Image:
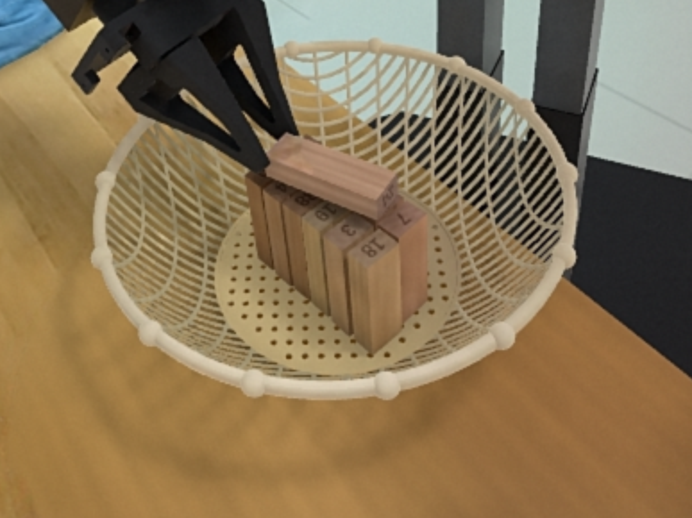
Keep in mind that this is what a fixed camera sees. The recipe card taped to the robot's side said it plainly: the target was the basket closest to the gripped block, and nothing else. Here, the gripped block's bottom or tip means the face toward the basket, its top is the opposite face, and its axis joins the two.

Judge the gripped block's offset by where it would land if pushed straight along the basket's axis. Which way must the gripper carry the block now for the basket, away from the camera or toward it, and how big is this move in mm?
Away from the camera, 10.8 mm.
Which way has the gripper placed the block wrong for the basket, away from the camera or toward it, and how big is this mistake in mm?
Toward the camera, 10.8 mm.
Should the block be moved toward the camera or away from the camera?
away from the camera
